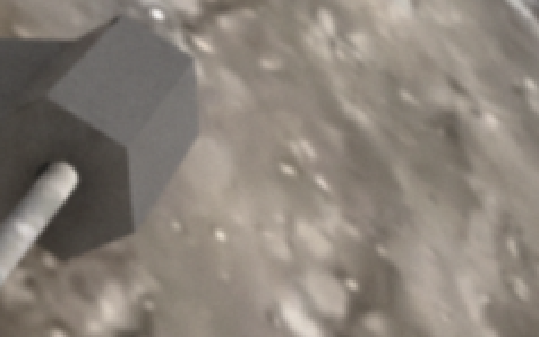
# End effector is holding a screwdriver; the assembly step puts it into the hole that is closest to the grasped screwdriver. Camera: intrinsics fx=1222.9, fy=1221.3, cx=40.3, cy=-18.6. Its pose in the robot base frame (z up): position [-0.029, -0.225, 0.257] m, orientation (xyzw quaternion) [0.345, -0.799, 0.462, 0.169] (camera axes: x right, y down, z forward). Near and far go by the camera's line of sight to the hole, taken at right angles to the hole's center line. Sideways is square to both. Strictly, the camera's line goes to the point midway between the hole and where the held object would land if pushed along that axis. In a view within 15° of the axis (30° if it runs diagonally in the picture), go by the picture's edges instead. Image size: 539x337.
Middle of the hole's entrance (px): [54, 181]
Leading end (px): [62, 176]
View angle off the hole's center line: 37°
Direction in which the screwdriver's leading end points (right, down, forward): [0.39, -0.33, 0.86]
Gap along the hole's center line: 0.0032 m
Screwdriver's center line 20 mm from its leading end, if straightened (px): [30, 215]
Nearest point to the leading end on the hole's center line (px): [50, 187]
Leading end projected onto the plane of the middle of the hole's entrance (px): [67, 170]
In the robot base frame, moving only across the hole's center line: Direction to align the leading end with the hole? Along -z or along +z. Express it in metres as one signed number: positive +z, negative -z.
-0.0053
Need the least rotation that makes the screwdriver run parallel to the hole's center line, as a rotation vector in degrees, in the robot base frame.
[0, 0, 0]
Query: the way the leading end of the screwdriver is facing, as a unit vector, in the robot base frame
[0.00, -1.00, -0.01]
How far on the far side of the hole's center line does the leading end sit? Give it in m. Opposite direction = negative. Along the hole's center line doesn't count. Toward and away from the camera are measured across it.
-0.0052
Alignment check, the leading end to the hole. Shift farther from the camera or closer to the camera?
Farther
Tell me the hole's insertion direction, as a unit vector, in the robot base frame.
[0.00, -1.00, 0.00]
